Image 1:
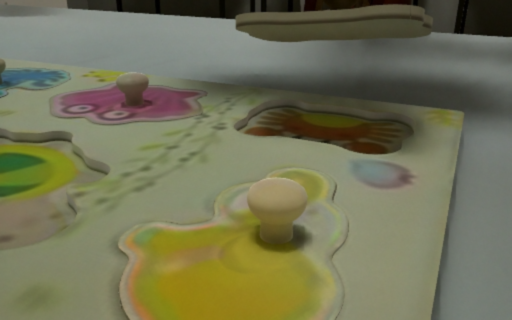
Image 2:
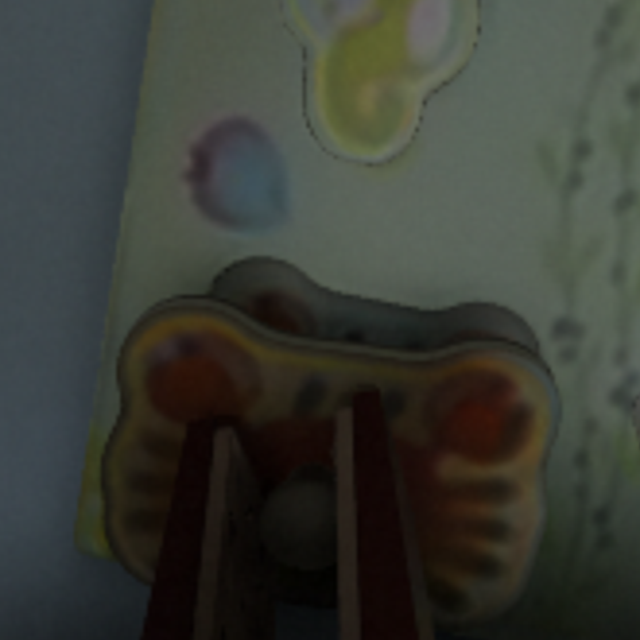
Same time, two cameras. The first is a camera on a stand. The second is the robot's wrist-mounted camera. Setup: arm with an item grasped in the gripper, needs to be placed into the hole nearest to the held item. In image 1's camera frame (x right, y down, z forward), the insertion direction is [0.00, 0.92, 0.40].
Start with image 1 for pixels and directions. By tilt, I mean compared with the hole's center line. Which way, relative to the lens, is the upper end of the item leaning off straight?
Away from the lens
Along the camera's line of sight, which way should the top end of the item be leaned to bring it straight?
Toward the camera
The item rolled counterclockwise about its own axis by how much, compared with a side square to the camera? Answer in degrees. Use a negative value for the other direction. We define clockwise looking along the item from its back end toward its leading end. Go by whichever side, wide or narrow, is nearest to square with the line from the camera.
-14
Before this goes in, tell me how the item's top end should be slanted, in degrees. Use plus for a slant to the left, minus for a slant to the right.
-2°
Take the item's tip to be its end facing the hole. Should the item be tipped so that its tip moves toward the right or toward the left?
Its tip should move toward the left.
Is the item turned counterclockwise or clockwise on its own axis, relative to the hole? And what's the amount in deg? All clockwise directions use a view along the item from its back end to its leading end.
Counterclockwise, 3 degrees
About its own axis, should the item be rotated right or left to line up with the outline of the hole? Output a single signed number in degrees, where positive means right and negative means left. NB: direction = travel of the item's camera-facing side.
-3
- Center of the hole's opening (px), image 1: (324, 122)
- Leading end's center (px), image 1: (333, 32)
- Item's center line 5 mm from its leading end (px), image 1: (334, 16)
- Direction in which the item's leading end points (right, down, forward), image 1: [-0.01, 0.99, 0.13]
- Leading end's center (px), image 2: (328, 463)
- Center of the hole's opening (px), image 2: (355, 410)
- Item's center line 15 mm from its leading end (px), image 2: (321, 529)
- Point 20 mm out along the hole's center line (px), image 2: (343, 441)
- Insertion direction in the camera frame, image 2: [0.10, -0.13, 0.99]
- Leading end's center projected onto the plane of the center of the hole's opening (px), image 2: (349, 411)
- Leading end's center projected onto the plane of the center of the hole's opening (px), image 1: (327, 122)
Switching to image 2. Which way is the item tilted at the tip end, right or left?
Left
